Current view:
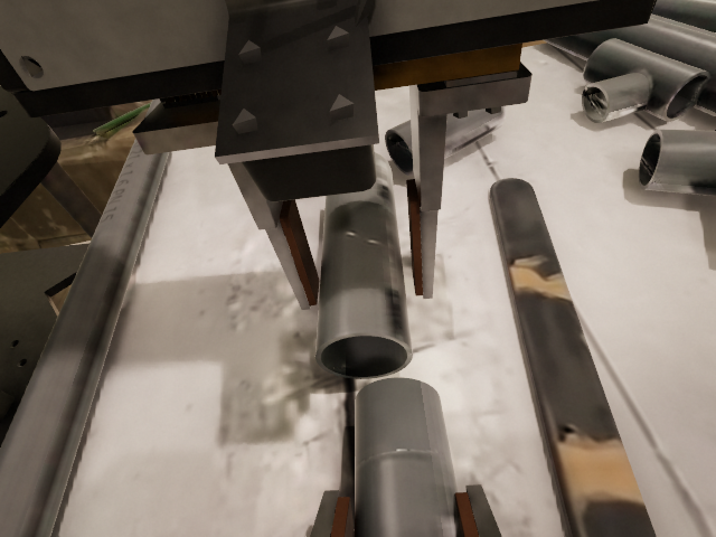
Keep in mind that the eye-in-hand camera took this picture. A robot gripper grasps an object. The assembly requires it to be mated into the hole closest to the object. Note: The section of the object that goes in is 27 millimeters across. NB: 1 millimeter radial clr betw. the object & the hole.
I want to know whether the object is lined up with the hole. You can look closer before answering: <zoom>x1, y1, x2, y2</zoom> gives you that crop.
<zoom>260, 187, 610, 537</zoom>
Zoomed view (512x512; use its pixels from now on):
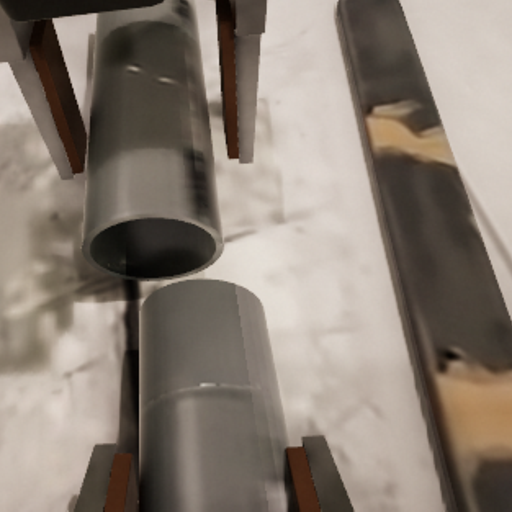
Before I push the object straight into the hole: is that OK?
Not yet. Tilt the object's rear end 11 deg farther from the camera, pivoting on its leading end. Move the object 1.0 cm left and 0.2 cm closer to the camera. Then guide it straight in.
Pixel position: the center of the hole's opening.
(152, 248)
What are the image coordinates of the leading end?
(201, 315)
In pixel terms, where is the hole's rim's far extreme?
(155, 276)
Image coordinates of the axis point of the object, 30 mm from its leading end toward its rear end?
(211, 469)
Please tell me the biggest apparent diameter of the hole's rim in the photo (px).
126 px
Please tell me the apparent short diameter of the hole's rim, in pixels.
59 px
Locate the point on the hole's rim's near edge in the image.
(148, 216)
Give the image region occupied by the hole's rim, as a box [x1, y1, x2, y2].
[89, 216, 216, 276]
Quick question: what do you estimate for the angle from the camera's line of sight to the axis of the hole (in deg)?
63 deg
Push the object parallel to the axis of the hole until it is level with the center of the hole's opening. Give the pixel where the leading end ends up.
(196, 250)
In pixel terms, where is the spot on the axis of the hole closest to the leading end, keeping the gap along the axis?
(154, 314)
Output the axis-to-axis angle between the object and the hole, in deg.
11 deg
